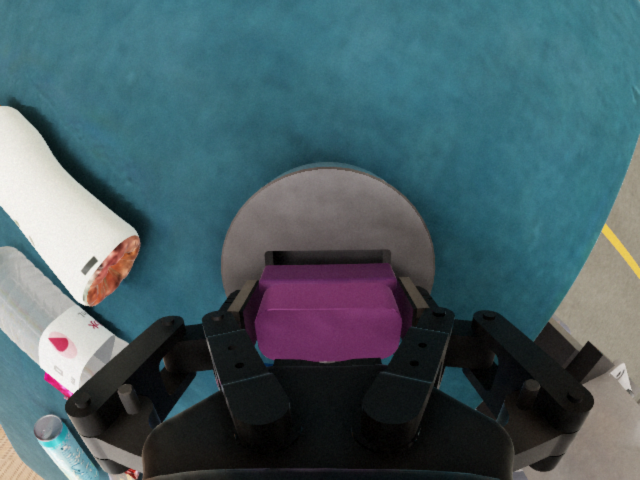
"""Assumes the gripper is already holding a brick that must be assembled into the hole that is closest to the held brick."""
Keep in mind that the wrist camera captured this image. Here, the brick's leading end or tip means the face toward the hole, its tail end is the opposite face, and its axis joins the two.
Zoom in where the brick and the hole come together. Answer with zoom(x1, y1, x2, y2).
zoom(210, 140, 430, 360)
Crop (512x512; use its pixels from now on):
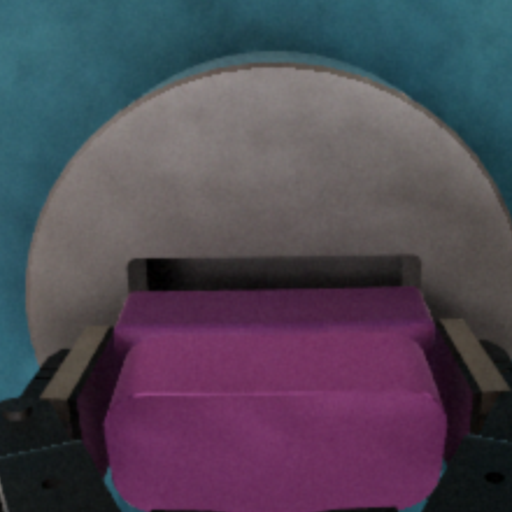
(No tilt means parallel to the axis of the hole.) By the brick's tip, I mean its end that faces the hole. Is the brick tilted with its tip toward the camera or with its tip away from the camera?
It's tilted 3° with its tip toward the camera.
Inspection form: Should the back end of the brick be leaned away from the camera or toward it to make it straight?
The back end should be leaned 3° toward the camera.
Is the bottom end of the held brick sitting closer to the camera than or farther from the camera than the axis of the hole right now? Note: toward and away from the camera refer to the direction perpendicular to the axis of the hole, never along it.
Farther
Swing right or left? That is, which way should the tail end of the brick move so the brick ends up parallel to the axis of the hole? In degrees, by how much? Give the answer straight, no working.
0°
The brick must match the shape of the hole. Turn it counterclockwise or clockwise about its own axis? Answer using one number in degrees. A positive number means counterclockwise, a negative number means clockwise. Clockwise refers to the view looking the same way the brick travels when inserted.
0
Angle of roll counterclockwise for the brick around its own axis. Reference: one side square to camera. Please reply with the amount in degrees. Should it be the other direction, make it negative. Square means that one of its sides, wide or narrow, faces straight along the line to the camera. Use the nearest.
0
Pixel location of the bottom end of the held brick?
(274, 353)
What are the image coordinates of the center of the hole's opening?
(275, 324)
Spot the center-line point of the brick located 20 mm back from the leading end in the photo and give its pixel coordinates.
(275, 402)
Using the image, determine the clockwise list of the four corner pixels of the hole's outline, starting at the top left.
(125, 258), (422, 254), (413, 383), (138, 387)
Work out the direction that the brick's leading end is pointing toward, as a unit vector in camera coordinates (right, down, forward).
[0.02, -0.36, 0.93]
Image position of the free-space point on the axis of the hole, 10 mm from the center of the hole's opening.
(275, 344)
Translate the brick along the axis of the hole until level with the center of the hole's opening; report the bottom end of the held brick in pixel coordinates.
(274, 347)
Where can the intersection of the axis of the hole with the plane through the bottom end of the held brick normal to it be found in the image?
(275, 329)
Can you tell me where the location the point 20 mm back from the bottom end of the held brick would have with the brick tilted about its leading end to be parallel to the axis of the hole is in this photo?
(275, 398)
